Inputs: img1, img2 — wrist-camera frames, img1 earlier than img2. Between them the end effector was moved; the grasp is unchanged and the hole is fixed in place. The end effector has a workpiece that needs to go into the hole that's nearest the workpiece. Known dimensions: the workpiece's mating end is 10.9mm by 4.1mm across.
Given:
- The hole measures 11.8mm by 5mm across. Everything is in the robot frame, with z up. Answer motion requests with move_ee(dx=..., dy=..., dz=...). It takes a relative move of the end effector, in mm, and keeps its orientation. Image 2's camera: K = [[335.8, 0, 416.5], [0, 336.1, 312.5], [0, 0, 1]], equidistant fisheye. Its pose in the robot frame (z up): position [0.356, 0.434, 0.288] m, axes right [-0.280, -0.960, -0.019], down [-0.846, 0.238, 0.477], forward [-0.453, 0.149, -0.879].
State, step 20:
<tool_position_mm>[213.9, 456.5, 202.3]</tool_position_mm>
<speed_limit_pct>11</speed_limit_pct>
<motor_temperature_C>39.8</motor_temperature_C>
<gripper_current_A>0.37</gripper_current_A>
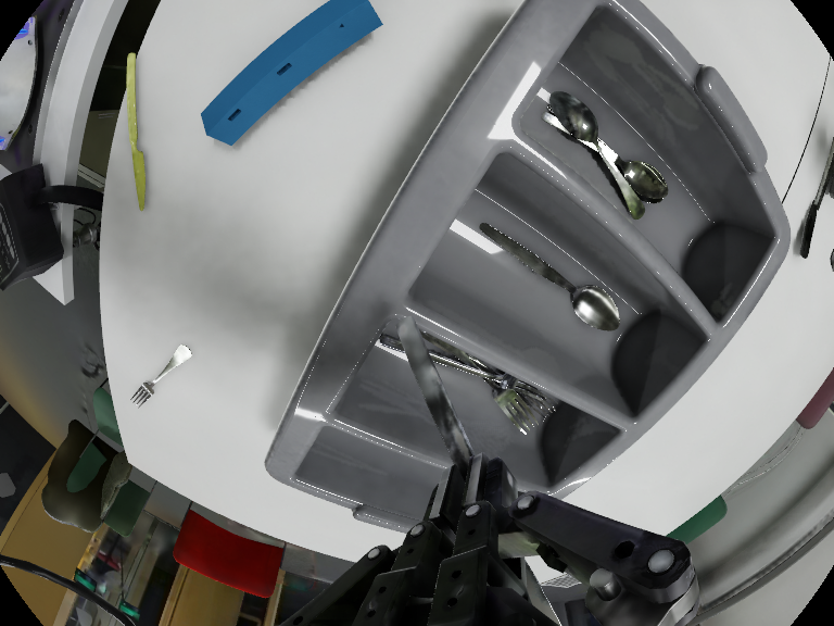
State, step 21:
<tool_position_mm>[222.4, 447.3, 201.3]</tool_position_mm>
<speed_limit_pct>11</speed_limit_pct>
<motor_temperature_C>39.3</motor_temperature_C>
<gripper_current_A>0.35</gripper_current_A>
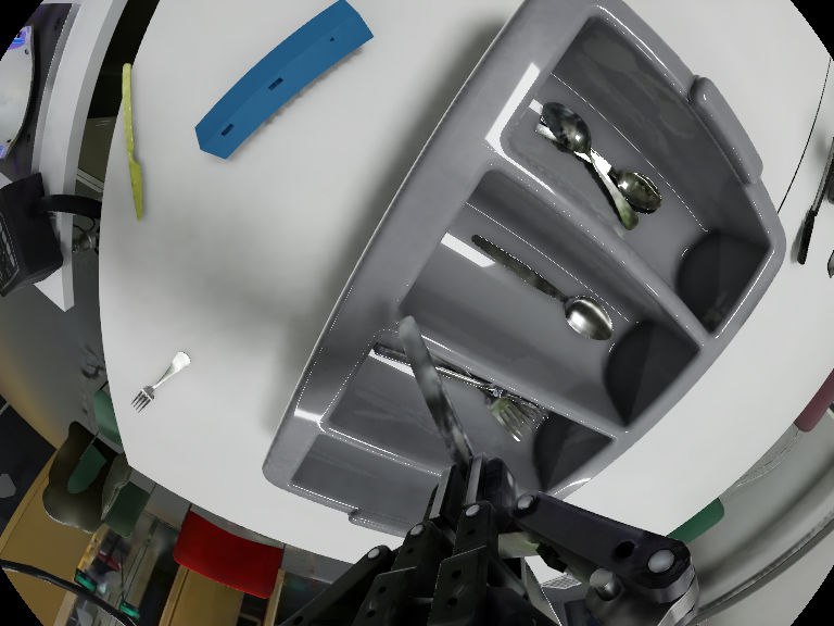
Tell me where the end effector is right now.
[222.4, 447.3, 201.3]
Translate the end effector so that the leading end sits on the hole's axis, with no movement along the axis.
move_ee(dx=-0.3, dy=0.6, dz=-0.2)
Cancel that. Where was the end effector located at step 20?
[213.9, 456.5, 202.3]
